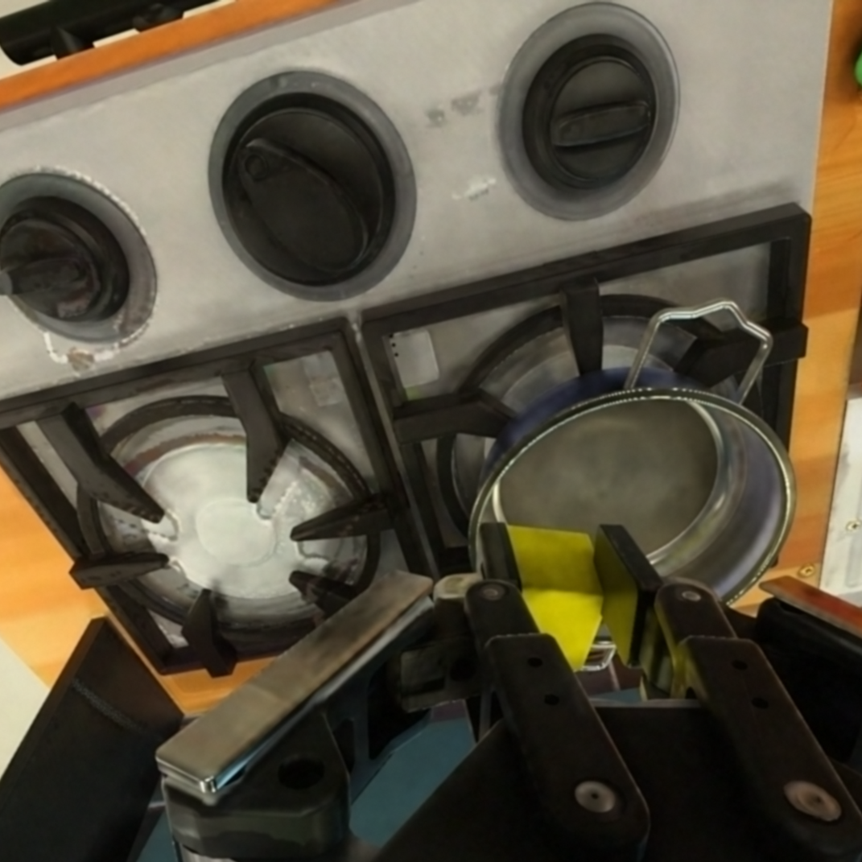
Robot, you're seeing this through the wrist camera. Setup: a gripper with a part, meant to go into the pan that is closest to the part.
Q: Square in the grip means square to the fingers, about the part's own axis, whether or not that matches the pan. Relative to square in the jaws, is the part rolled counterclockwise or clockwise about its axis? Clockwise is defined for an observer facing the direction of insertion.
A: clockwise
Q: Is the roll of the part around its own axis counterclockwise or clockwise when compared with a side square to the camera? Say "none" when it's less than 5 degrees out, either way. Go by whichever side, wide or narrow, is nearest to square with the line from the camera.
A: clockwise
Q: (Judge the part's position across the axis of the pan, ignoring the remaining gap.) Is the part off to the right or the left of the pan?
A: It's off to the left.
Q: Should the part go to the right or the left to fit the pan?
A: It should go to the right.
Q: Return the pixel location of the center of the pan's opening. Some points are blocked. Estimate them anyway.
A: [628, 537]
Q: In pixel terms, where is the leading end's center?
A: [530, 565]
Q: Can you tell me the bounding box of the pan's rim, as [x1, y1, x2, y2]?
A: [480, 400, 784, 640]
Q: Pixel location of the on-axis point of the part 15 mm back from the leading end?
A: [537, 598]
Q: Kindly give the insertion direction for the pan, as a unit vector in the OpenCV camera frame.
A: [-0.01, -0.58, 0.81]
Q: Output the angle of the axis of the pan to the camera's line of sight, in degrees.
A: 41
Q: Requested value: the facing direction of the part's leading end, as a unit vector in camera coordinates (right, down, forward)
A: [-0.02, -0.56, 0.83]
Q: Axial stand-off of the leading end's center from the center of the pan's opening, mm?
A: 4.3 mm
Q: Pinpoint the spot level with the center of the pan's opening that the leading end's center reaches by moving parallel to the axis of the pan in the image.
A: [528, 556]
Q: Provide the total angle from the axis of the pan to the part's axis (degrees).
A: 1
